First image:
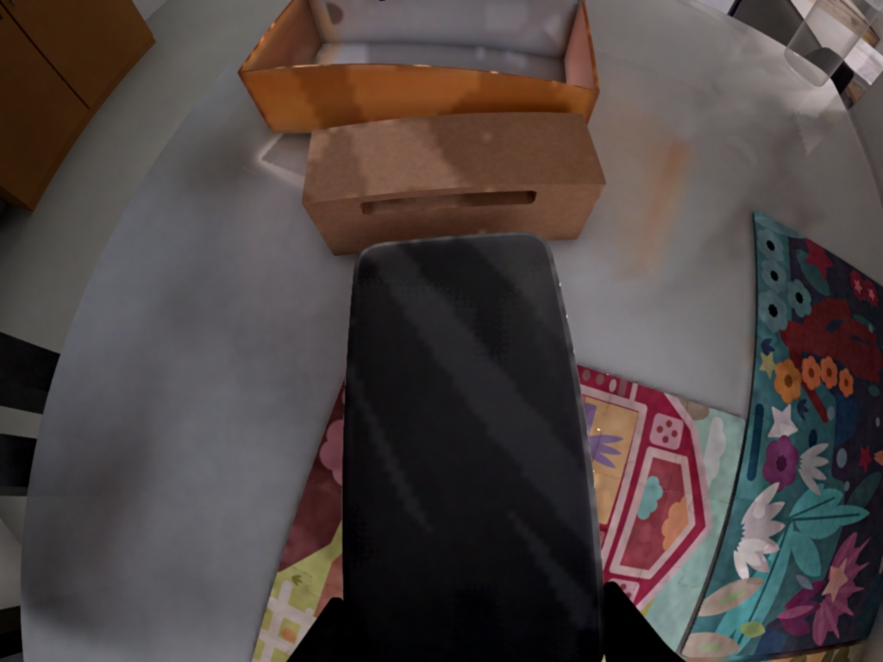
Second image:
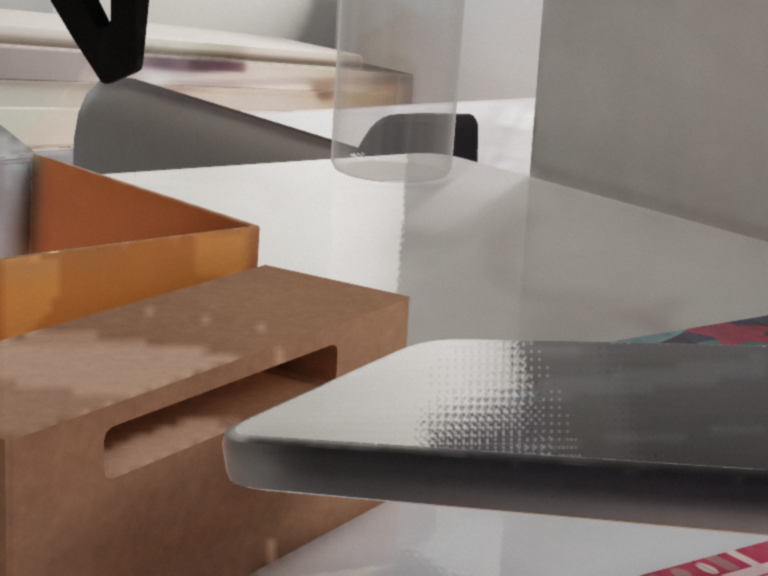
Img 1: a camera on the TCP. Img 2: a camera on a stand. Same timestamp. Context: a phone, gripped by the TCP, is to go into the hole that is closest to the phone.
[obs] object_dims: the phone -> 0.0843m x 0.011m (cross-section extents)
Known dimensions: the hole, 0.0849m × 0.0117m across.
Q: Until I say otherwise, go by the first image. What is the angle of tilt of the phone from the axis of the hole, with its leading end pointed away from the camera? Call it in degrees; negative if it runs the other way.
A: 11

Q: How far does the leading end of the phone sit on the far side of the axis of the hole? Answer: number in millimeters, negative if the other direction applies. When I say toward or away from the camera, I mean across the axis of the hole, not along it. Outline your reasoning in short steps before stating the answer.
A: The first image: leading end at [451, 242], hole at [448, 201]
The second image: leading end at [323, 405], hole at [231, 406]
Let g be the gap along the axis, d the offset away from the first image's camera, and s the offset to the right in the first image
s ≈ -0.3 mm
In the first image it looks 17.8 mm out along the axis: 0.82 g + 0.57 d = 17.8
In the second image it looks -5.7 mm across the axis (down is positive): 0.91 d - 0.42 s = -5.7
Solving: g = 26.2 mm, d = -6.4 mm
Answer: -6.4

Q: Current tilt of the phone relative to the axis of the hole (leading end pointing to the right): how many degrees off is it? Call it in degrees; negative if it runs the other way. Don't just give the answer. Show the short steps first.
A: Leading end at [451, 242]
50 mm back along its center line: [458, 346]
If it were straight, that would be at [460, 354]
The difference has a component of 0.9 px to the left
At about 2.6 px/mm, that's 0.9 / 2.6 = 0.3 mm
Its back end leans asin(0.3 / 50) = 0° that way
Answer: 0

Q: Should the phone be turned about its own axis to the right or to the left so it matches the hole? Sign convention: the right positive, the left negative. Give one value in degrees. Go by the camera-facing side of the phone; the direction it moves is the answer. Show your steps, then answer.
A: Across its leading end, its midline runs from [371, 249] to [532, 236]
Matched to the hole, that would run from [370, 248] to [532, 238]
So it's rolled about 2° to the left
Answer: 2
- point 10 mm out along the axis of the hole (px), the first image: [450, 218]
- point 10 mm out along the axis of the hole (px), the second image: [265, 415]
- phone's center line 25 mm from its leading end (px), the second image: [417, 409]
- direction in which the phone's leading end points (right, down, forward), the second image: [-0.82, 0.00, 0.57]
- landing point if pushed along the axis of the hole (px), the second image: [230, 380]
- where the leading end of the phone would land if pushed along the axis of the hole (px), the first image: [447, 193]

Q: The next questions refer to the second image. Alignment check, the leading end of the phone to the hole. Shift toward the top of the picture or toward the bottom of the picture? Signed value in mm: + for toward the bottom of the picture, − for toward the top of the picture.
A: 5.8

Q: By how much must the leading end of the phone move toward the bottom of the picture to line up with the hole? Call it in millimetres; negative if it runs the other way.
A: 5.8
